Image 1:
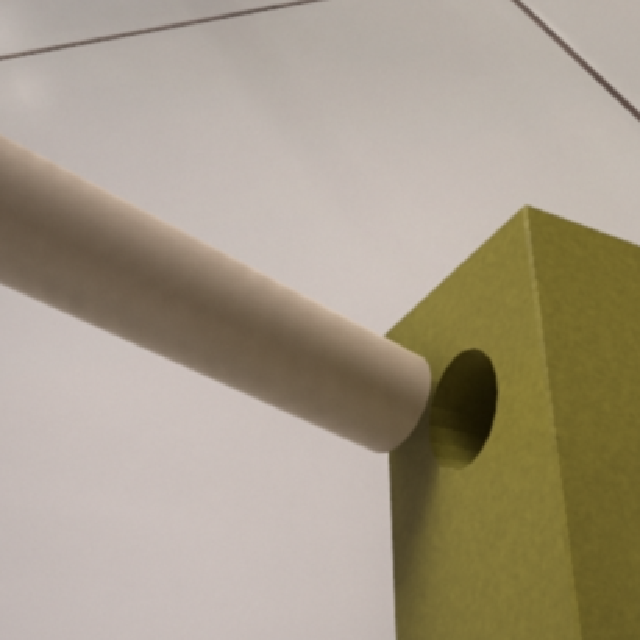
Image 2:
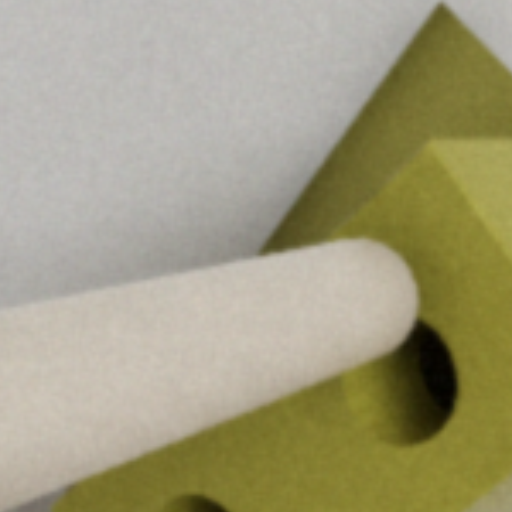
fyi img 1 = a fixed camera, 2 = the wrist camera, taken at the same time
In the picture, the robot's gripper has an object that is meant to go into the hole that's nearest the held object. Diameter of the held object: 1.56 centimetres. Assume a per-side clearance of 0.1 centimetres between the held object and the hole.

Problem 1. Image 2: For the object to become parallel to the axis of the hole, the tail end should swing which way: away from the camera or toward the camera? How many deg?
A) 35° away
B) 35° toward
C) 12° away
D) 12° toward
C
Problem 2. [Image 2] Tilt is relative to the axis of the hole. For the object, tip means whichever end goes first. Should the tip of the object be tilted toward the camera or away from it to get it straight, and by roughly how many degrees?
Toward the camera, 12°
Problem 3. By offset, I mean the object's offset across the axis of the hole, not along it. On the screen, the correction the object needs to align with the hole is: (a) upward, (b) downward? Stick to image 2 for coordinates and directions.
(b) downward
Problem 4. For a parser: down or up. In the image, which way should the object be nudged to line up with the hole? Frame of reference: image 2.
down
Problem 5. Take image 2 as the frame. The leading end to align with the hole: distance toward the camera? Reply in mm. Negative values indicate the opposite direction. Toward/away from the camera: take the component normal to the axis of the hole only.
0.4
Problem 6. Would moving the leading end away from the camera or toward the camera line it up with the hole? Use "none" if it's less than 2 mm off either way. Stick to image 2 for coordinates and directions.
none
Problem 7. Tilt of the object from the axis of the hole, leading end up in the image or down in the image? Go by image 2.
Up
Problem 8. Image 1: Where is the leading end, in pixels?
x=396, y=403
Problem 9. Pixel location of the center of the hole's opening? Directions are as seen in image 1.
x=461, y=409
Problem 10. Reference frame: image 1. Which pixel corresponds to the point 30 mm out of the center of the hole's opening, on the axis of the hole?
x=263, y=365
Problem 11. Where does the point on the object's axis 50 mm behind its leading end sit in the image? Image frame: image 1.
x=76, y=247
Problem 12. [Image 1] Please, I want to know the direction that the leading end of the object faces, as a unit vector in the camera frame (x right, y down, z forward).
[0.73, 0.41, 0.54]
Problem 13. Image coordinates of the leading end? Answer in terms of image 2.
x=360, y=299
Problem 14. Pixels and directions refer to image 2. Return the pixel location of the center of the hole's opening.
x=398, y=379
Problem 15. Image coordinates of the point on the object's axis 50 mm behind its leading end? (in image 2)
x=185, y=352
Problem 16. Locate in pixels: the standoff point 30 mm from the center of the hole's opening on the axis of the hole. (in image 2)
x=262, y=412
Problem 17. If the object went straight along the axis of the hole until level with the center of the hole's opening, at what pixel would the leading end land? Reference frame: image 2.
x=378, y=296
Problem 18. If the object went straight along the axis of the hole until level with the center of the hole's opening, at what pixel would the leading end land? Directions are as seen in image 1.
x=422, y=409
